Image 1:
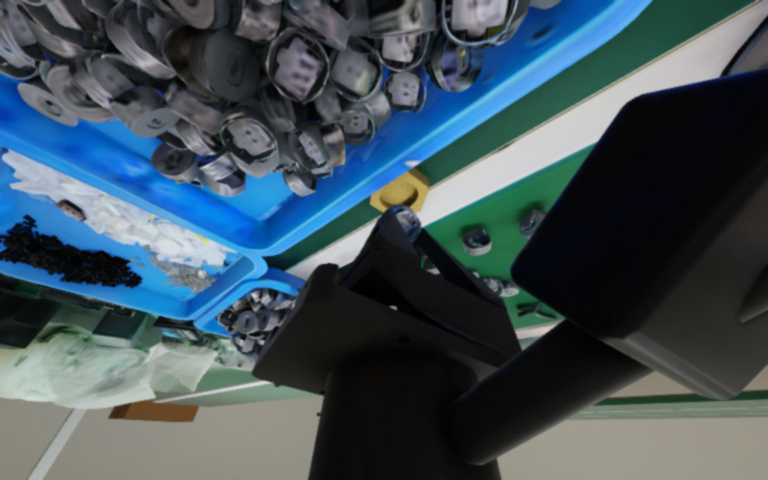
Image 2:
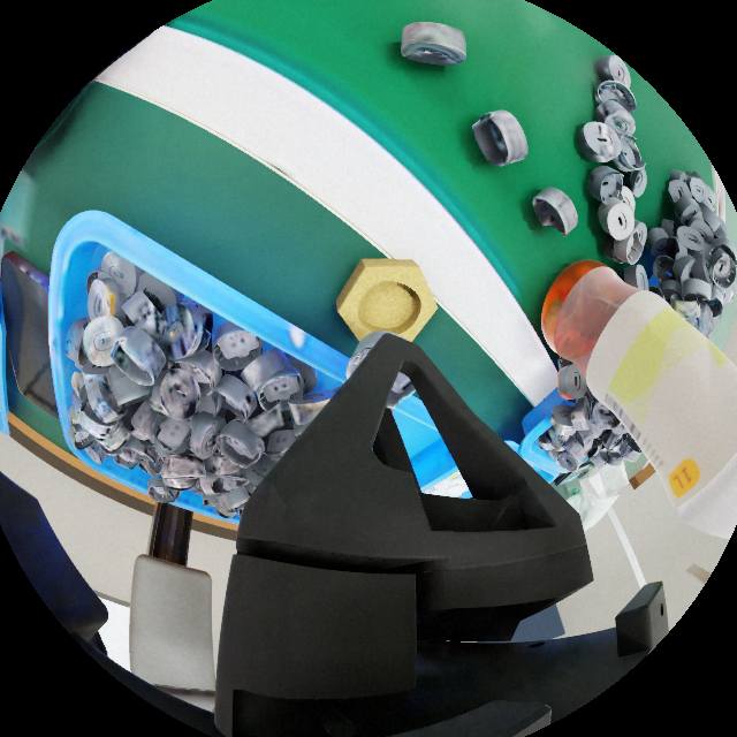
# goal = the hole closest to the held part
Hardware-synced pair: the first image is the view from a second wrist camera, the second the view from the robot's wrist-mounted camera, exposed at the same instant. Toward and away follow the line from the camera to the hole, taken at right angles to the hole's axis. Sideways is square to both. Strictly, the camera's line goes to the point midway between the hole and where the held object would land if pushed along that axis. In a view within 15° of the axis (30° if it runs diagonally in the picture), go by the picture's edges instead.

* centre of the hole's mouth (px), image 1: [398, 196]
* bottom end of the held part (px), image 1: [398, 223]
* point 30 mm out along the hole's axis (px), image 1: [399, 223]
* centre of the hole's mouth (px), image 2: [390, 309]
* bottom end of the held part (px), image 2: [388, 361]
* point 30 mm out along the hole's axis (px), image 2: [405, 342]
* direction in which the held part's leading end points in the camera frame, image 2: [0.24, -0.54, 0.81]
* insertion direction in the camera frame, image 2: [-0.16, -0.64, 0.75]
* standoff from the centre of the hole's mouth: 0.038 m
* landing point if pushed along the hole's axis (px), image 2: [372, 315]
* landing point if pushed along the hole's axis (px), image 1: [397, 188]

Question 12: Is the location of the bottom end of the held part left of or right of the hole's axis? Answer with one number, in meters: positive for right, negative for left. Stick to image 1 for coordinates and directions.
-0.001

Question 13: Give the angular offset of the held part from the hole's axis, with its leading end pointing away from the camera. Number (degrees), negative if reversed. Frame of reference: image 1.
21

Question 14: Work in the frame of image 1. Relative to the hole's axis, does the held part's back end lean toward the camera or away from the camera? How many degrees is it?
toward, 21°

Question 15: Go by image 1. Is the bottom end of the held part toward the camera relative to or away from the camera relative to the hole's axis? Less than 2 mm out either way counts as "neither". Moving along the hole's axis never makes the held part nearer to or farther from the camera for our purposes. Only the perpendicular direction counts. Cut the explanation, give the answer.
toward

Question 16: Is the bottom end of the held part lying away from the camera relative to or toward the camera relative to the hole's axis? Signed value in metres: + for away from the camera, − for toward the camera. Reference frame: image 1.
-0.009

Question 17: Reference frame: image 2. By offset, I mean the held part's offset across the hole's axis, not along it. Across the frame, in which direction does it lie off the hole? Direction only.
left

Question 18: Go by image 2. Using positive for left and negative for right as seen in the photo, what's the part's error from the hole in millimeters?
+9 mm

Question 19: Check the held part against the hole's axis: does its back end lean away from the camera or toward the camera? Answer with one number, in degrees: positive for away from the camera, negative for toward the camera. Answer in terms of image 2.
-14

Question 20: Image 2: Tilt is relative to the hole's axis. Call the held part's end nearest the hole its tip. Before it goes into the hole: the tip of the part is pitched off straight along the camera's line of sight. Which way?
Away from the lens
